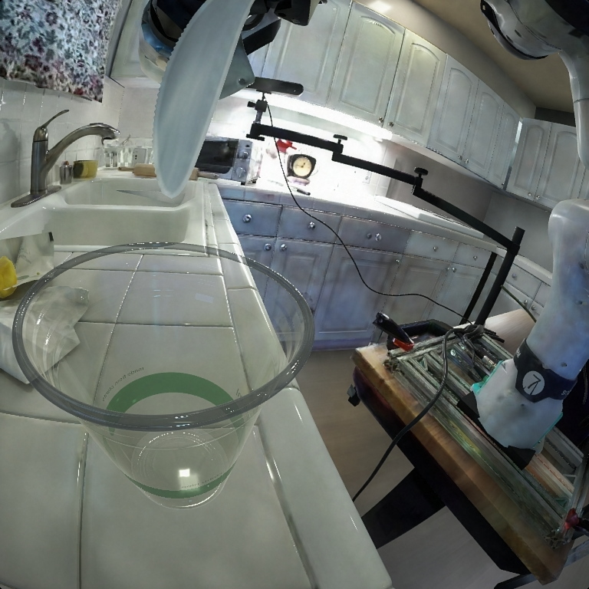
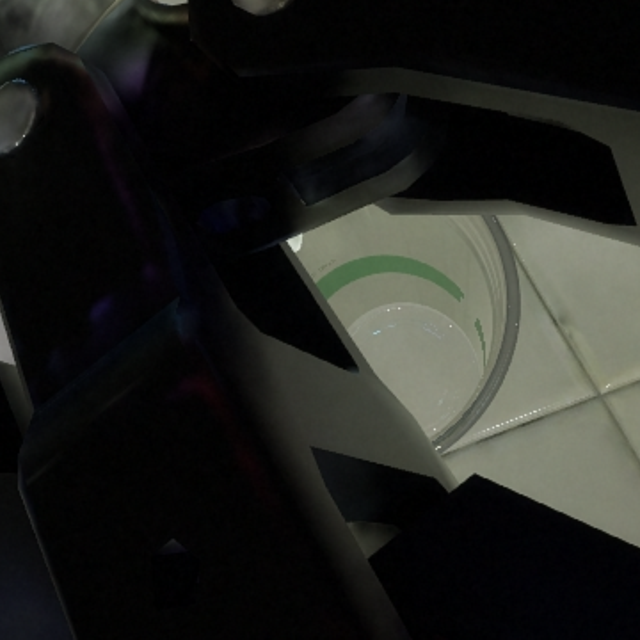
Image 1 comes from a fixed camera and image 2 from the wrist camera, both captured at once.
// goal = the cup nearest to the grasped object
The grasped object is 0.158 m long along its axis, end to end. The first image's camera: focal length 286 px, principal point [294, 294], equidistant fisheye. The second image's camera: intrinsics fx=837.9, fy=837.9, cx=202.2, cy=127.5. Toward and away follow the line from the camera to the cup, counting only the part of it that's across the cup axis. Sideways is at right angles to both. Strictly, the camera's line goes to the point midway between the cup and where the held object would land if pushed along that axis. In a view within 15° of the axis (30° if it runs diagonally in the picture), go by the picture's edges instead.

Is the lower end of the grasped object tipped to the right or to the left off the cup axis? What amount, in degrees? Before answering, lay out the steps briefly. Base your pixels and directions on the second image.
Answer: Lower end at [293, 252]
10 mm back along its center line: [278, 243]
If it were straight, that would be at [281, 238]
The difference has a component of 3.1 px to the left
At about 4.17 px/mm, that's 3.1 / 4.17 = 0.7 mm
Its back end leans asin(0.7 / 10) = 4° that way, so its lower end points to the right
=> 4° right
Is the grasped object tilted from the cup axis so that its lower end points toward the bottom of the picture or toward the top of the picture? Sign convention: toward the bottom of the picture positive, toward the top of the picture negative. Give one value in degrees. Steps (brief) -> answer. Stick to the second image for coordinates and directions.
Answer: Lower end at [293, 252]
10 mm back along its center line: [278, 243]
If it were straight, that would be at [281, 238]
The difference has a component of 4.8 px toward the bottom of the picture
At about 4.06 px/mm, that's 4.8 / 4.06 = 1.2 mm
Its back end leans asin(1.2 / 10) = 7° that way, so its lower end points toward the top of the picture
=> -7
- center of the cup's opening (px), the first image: [162, 292]
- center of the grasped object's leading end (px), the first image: [169, 197]
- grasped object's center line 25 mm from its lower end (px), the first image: [193, 105]
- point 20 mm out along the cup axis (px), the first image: [163, 228]
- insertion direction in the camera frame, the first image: [-0.21, 0.87, 0.44]
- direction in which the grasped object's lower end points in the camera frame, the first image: [-0.28, 0.90, 0.33]
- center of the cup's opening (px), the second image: [331, 292]
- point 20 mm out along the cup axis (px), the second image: [311, 269]
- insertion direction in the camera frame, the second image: [0.38, 0.45, 0.81]
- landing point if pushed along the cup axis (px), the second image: [324, 287]
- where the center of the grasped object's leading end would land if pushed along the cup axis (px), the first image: [165, 296]
